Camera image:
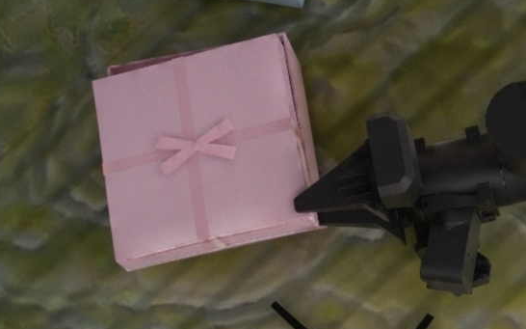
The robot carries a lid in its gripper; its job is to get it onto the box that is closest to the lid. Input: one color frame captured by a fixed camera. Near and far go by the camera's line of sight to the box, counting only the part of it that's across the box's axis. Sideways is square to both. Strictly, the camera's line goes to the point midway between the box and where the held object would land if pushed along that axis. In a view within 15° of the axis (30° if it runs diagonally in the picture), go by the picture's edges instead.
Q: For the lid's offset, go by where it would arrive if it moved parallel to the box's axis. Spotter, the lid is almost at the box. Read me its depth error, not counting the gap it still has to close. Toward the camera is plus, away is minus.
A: +22.3 mm
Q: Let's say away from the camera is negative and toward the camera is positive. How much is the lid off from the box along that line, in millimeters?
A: +22.3 mm
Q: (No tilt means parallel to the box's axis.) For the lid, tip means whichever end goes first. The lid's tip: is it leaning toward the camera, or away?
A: toward
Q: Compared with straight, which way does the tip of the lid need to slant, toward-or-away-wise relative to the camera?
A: Away from the camera
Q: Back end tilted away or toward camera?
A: away
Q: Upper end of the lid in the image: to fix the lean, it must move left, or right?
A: right
